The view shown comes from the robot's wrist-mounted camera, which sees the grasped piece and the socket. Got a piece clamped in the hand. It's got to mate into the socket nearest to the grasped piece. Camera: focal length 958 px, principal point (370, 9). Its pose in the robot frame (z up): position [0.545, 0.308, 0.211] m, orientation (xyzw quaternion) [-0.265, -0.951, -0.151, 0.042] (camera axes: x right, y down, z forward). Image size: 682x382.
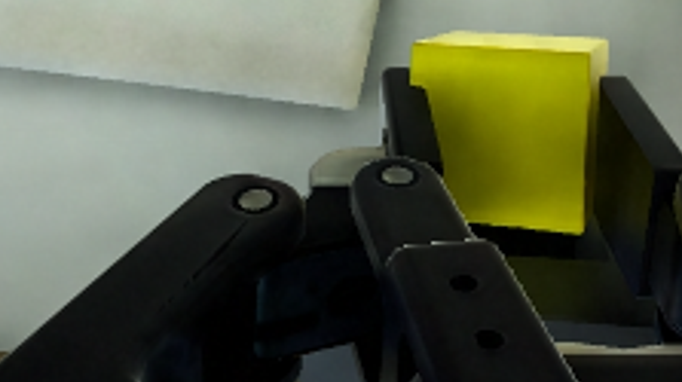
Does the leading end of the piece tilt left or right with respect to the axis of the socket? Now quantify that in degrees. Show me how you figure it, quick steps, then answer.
Leading end at (508, 204)
20 mm back along its center line: (513, 93)
If it were straight, that would be at (518, 99)
The difference has a component of 6.1 px left
At about 5.79 px/mm, that's 6.1 / 5.79 = 1.1 mm
Its rear end leans asin(1.1 / 20) = 3° that way, so its leading end points right
Answer: right, 3 degrees
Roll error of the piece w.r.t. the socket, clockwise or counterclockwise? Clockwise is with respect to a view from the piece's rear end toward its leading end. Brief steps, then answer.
Across its leading end, its midline runs from (428, 195) to (593, 213)
Matched to the socket, that would run from (425, 201) to (592, 207)
So it's rolled about 16° clockwise
Answer: clockwise
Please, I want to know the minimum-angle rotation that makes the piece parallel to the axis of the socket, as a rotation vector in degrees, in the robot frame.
[-10, 6, 1]
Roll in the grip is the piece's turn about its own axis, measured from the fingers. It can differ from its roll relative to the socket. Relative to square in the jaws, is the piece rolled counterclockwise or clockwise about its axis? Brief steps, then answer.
Across its leading end, its midline runs from (428, 195) to (593, 213)
Square in the fingers, that would run from (426, 203) to (590, 205)
So it's rolled about 22° clockwise
Answer: clockwise
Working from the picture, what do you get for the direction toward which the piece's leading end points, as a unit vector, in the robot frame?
[0.54, 0.82, 0.21]
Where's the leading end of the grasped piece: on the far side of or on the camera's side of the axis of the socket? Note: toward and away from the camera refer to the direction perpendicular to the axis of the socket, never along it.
camera's side
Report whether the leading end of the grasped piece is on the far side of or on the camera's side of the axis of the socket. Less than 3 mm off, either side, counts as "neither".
camera's side
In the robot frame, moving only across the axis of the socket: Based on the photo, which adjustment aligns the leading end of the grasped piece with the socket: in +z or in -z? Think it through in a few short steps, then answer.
Move right ≈ 0.1 mm, along [-0.79, 0.51, 0.33]
Move away from the camera ≈ 10.7 mm, along [-0.28, 0.18, -0.94]
z: 0.1 × 0.33 + 10.7 × -0.94 = -10.0 mm
Answer: -z
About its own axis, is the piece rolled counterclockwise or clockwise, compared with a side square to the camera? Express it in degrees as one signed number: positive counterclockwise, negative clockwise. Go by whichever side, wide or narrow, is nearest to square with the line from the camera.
-10
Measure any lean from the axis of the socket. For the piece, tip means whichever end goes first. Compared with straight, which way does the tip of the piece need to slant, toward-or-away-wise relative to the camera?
Away from the camera
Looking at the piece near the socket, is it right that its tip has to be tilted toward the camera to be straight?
No
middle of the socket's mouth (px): (508, 211)
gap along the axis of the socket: 6.7 mm
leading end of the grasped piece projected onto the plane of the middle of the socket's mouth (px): (505, 238)
